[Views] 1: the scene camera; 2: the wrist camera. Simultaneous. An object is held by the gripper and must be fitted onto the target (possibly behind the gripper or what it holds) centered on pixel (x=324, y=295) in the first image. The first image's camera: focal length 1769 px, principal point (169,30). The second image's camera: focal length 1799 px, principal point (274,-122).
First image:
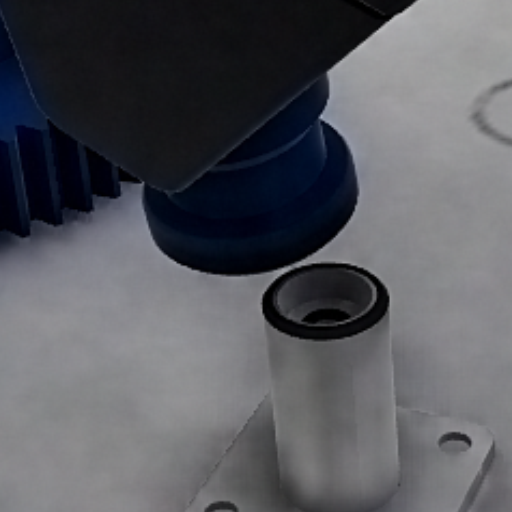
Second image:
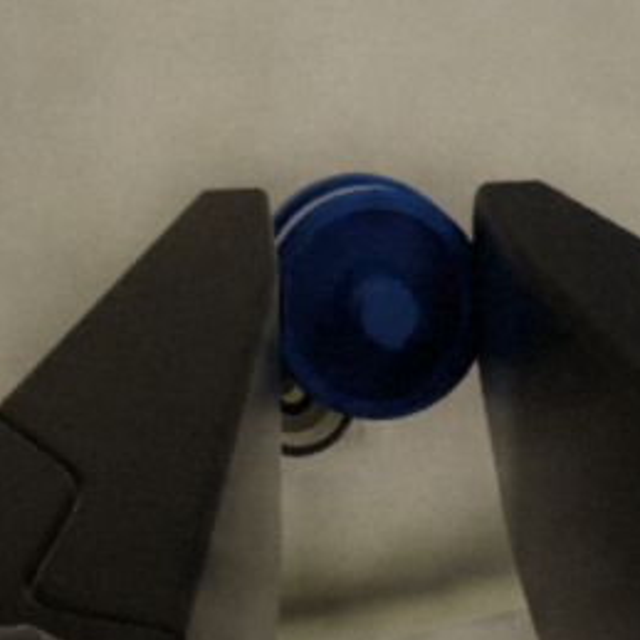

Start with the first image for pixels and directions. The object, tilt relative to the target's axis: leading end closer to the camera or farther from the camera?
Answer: farther

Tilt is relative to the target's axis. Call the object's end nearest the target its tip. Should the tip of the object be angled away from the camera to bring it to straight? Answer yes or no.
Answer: no

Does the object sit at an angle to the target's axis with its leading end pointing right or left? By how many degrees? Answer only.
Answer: right, 6 degrees

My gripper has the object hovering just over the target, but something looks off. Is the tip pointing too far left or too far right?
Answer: Too far right.

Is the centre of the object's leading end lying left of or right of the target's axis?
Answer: left

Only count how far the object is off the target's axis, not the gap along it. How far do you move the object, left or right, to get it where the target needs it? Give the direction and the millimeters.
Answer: 4.2 mm right

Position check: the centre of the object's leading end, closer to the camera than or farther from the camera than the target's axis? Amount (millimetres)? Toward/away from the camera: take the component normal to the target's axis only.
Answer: farther, 7.3 mm

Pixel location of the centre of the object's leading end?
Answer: (254,208)

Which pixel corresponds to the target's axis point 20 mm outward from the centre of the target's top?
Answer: (302,21)

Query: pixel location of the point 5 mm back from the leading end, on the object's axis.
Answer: (240,150)

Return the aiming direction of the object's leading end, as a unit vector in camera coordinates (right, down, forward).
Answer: [0.21, 0.82, 0.53]

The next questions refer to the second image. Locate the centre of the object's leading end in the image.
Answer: (356,282)

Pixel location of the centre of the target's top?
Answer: (299,394)

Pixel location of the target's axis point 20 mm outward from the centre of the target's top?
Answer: (373,448)

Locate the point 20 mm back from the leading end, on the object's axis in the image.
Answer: (385,312)

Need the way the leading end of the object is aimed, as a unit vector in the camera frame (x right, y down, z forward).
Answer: [-0.04, 0.14, 0.99]

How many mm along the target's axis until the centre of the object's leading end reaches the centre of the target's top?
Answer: 2.7 mm

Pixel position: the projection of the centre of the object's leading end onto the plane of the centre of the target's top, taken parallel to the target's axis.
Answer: (347,278)

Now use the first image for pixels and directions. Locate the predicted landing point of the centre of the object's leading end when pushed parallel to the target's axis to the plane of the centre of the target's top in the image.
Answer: (257,241)

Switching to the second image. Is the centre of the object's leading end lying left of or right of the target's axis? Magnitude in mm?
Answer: right, 3.4 mm

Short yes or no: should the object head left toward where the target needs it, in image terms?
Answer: Yes
